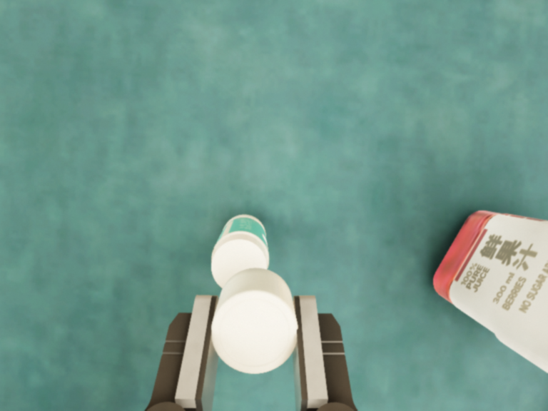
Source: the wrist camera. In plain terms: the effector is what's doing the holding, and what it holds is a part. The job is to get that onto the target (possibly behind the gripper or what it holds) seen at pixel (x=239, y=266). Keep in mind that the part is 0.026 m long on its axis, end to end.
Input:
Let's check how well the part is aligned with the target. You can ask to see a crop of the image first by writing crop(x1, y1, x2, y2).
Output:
crop(140, 180, 330, 370)
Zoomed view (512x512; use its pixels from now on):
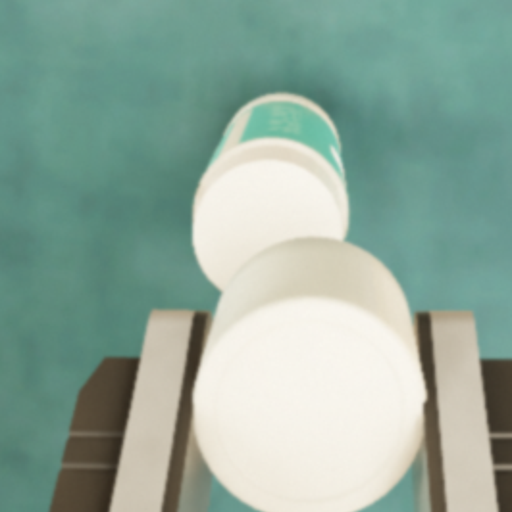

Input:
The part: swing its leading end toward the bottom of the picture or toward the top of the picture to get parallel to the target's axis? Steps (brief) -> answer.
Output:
Leading end at (312, 332)
20 mm back along its center line: (310, 391)
If it were straight, that would be at (312, 384)
The difference has a component of 7.1 px toward the bottom of the picture
At about 8.77 px/mm, that's 7.1 / 8.77 = 0.8 mm
Its rear end leans asin(0.8 / 20) = 2° that way, so its leading end points toward the top of the picture
So: Down

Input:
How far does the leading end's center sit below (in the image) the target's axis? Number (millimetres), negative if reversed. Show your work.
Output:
Leading end at (312, 332), target at (268, 233)
Gap along the axis ≈ 23.5 mm
Pushed straight on, it lands at (313, 285)
Its miss has a component of 52.1 px toward the bottom of the picture
Scale that way ≈ 6.72 px/mm
Offset = 52.1 / 6.72 = 7.8 mm
So: 7.8

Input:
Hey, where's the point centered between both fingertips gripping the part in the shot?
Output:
(312, 405)

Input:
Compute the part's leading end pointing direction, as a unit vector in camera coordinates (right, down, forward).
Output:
[-0.03, -0.12, 0.99]

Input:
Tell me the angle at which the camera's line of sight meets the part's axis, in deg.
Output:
19
